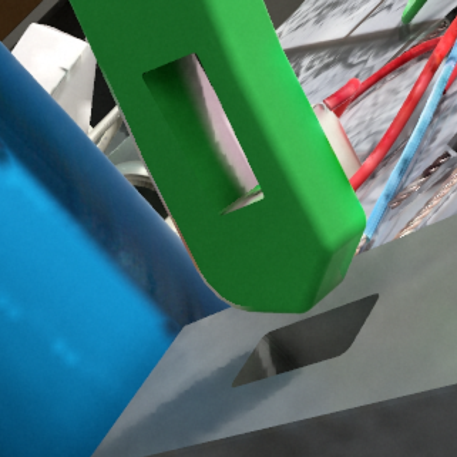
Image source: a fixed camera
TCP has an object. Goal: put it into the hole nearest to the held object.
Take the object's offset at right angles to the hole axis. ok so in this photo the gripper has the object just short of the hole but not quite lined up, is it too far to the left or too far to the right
too far to the right
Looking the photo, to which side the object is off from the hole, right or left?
Right
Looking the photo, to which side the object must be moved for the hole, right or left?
Left
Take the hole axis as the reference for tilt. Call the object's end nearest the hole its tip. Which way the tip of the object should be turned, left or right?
It should be turned to the right.
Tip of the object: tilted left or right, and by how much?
Left by 18.3°
